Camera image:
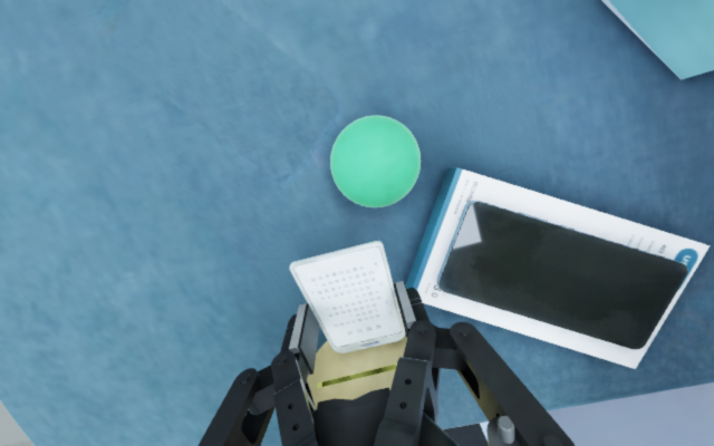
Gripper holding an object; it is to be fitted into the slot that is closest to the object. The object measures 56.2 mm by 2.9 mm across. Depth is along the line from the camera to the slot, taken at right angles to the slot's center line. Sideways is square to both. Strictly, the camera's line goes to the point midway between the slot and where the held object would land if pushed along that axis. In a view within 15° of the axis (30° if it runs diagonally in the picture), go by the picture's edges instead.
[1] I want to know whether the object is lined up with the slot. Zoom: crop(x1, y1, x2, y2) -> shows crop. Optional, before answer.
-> crop(250, 190, 470, 410)
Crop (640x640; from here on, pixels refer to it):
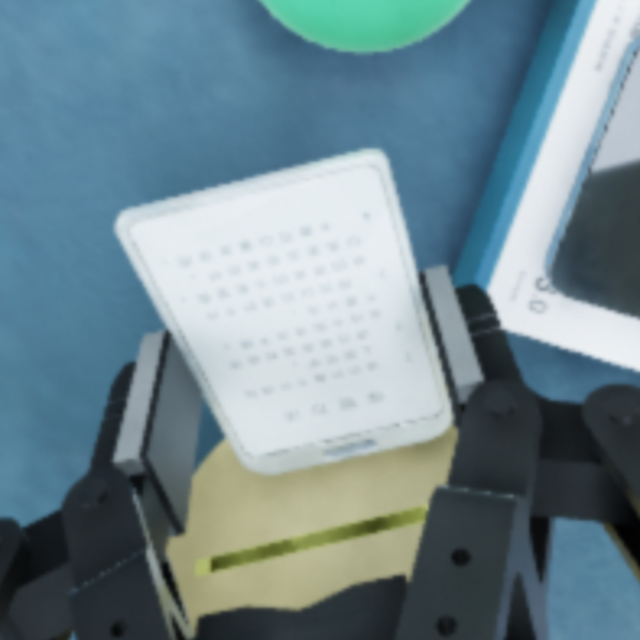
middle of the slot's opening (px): (318, 539)
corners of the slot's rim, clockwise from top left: (210, 558), (430, 504), (432, 519), (209, 572)
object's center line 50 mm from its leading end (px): (303, 330)
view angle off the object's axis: 33°
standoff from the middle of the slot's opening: 2.3 mm
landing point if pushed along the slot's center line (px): (355, 458)
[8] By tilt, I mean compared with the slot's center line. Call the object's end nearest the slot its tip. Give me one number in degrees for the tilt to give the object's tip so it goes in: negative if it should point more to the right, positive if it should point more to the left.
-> -3°
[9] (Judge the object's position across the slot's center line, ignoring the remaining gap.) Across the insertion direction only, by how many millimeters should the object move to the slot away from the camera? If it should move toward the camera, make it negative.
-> -13.1 mm
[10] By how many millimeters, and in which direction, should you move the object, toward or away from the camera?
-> 13.1 mm toward the camera
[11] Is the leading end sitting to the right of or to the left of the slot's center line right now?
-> right
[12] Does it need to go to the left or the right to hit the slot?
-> left
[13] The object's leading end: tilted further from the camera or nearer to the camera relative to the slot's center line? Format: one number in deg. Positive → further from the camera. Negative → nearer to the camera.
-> 3
